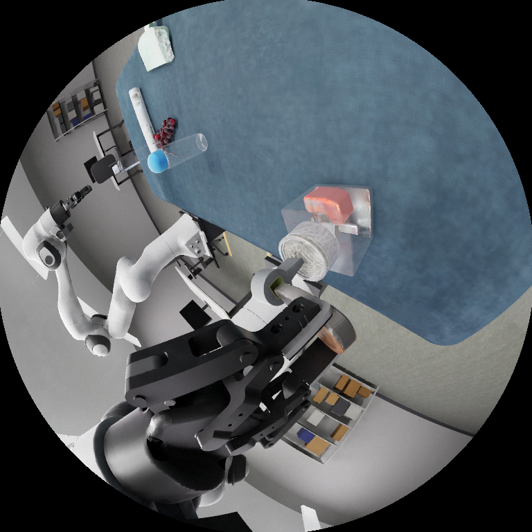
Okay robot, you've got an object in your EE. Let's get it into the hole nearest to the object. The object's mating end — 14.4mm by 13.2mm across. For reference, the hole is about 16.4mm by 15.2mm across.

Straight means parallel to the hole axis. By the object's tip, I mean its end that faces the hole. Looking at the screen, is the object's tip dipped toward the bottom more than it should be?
No
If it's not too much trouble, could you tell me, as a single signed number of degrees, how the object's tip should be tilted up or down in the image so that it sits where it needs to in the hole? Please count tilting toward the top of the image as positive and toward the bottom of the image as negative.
-18°
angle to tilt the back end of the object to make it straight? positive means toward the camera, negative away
-5°
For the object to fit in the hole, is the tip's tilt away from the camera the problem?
Yes
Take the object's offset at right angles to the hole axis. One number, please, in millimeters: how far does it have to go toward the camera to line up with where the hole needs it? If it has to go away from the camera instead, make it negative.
-2 mm
